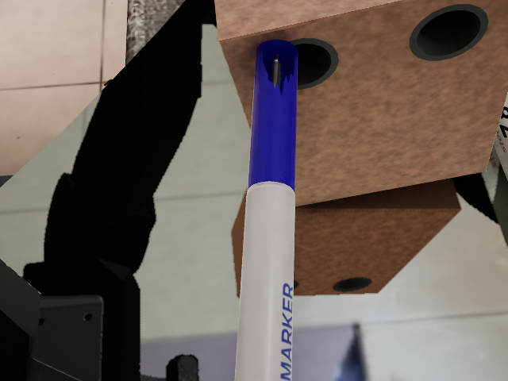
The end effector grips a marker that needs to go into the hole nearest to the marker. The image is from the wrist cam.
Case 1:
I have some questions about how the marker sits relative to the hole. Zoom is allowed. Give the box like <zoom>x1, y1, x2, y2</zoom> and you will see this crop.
<zoom>160, 0, 370, 210</zoom>
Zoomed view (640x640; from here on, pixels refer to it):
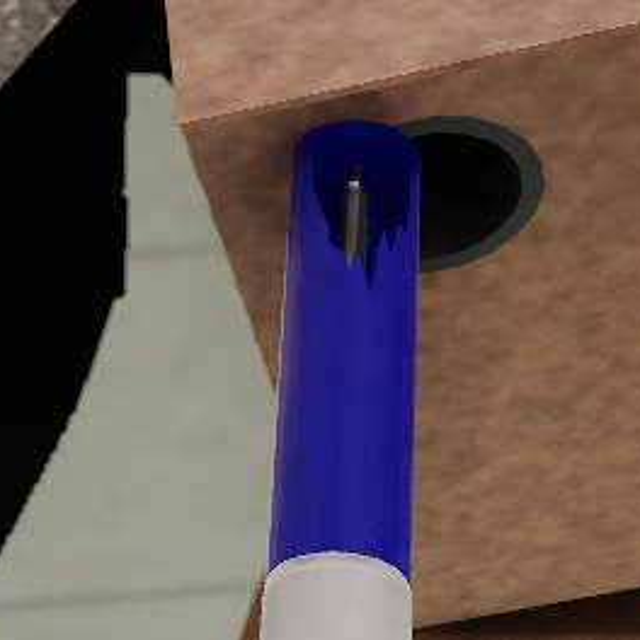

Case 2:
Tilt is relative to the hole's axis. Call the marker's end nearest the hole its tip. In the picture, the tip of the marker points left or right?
right

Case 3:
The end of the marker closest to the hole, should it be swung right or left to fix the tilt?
It should be swung left.

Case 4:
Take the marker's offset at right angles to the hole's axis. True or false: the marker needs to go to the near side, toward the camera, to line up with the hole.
False

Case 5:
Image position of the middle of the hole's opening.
(429, 199)

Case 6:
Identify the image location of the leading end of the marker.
(356, 160)

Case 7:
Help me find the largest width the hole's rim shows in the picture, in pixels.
188 px

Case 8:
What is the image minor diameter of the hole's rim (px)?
123 px

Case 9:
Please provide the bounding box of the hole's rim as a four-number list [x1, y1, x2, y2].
[336, 132, 522, 259]

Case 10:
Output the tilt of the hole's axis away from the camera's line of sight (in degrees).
49°

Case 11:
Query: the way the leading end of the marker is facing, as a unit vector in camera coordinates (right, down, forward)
[0.05, -0.88, 0.47]

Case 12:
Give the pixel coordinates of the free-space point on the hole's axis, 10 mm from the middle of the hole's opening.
(447, 293)

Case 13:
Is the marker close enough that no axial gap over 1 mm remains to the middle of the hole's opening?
Yes

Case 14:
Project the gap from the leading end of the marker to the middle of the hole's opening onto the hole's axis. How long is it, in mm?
1 mm

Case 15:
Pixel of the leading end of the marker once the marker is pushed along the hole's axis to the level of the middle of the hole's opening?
(354, 151)

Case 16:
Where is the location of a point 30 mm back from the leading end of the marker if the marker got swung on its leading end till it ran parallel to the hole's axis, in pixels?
(408, 473)
